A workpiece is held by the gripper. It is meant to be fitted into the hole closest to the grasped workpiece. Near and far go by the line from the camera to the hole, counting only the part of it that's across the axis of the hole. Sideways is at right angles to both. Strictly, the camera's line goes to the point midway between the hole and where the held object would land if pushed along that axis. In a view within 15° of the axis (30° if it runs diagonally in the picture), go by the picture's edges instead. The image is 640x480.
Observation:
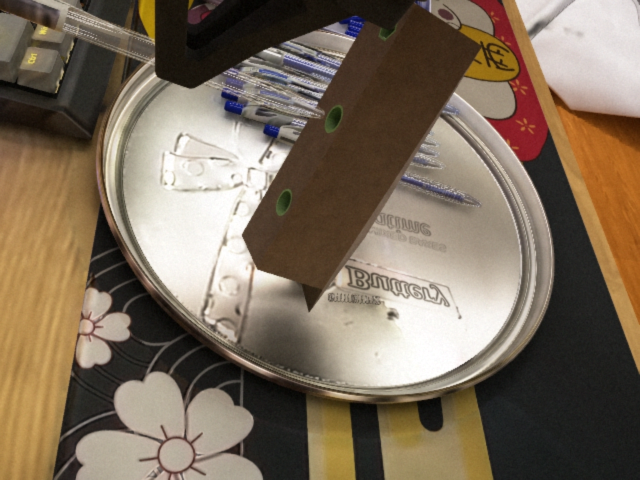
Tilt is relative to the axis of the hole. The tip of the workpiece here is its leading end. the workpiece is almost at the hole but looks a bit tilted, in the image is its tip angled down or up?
its tip is angled up.

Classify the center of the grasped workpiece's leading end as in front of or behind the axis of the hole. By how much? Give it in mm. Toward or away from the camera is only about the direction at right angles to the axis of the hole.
In front, 2.4 mm

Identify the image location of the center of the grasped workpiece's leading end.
(322, 114)

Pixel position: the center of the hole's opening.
(333, 118)

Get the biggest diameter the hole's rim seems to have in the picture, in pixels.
25 px

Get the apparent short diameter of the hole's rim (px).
12 px

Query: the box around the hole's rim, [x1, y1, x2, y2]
[326, 107, 341, 130]

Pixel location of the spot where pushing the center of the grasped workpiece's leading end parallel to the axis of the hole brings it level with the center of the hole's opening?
(335, 121)

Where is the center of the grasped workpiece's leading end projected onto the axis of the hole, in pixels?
(320, 112)
